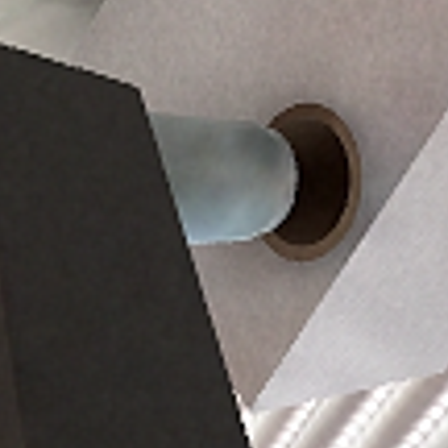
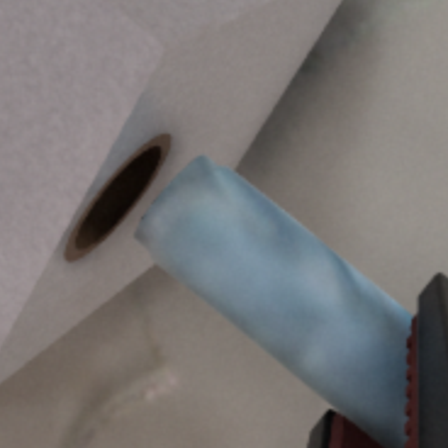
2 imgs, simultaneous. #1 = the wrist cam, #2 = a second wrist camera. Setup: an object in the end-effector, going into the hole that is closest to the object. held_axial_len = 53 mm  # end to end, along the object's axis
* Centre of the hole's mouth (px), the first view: [302, 180]
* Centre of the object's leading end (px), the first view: [259, 179]
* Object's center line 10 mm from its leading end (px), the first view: [210, 178]
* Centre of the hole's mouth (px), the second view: [118, 198]
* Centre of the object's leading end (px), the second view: [166, 194]
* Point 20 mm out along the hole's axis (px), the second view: [242, 296]
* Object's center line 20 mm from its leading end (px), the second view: [288, 292]
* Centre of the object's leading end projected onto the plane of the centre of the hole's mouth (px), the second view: [141, 174]
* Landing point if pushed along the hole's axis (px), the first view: [279, 179]
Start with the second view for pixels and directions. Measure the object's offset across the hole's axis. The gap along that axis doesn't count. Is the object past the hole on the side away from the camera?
Yes
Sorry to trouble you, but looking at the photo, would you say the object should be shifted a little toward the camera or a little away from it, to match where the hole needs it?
toward
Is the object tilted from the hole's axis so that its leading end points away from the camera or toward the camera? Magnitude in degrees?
0°
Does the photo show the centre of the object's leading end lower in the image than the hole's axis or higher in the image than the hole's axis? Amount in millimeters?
Higher, 4.1 mm
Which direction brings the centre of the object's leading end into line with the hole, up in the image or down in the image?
Down
